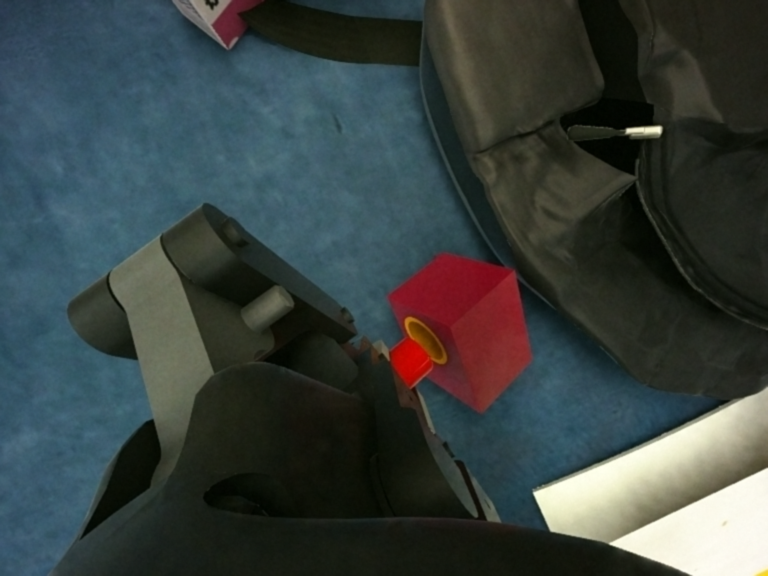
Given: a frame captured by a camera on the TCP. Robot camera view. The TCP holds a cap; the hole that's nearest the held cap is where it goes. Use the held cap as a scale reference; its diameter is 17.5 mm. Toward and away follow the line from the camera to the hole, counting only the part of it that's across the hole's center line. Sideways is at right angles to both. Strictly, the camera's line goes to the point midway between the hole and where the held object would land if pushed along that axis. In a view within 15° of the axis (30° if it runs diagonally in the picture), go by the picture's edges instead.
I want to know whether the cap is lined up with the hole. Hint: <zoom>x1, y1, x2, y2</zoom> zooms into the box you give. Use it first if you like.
<zoom>380, 290, 480, 390</zoom>
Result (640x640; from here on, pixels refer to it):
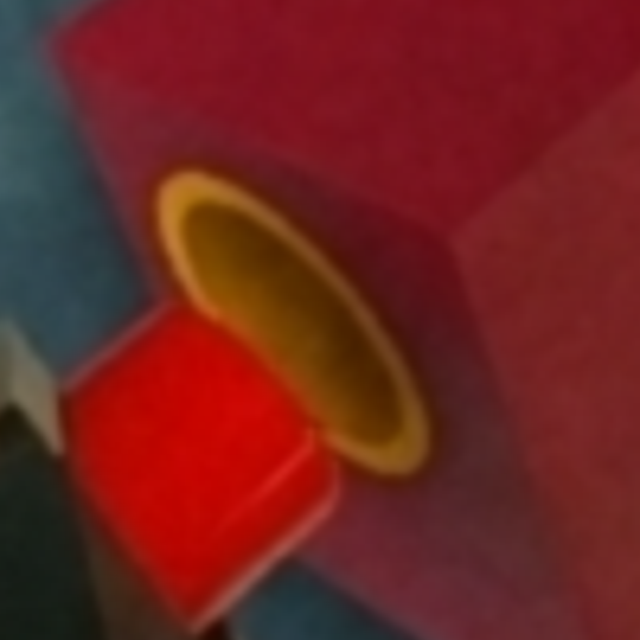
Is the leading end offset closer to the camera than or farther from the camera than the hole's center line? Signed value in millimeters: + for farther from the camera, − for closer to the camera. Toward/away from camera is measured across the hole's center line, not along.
-10.5
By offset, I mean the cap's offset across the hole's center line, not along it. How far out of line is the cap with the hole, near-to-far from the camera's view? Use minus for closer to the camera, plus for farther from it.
-10.5 mm
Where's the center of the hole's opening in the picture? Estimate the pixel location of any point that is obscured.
[287, 324]
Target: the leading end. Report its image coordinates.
[249, 401]
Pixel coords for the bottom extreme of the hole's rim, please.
[392, 443]
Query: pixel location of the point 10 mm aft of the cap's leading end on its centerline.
[141, 496]
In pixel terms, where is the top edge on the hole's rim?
[185, 208]
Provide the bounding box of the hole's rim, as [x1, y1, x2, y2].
[181, 200, 402, 446]
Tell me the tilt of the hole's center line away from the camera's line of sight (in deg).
69
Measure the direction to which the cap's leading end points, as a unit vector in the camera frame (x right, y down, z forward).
[0.75, -0.57, 0.34]
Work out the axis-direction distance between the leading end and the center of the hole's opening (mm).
9.7
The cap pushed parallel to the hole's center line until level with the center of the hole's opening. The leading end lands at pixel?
[349, 312]
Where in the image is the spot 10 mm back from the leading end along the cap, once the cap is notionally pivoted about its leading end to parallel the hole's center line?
[142, 496]
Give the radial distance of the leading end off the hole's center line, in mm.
10.7
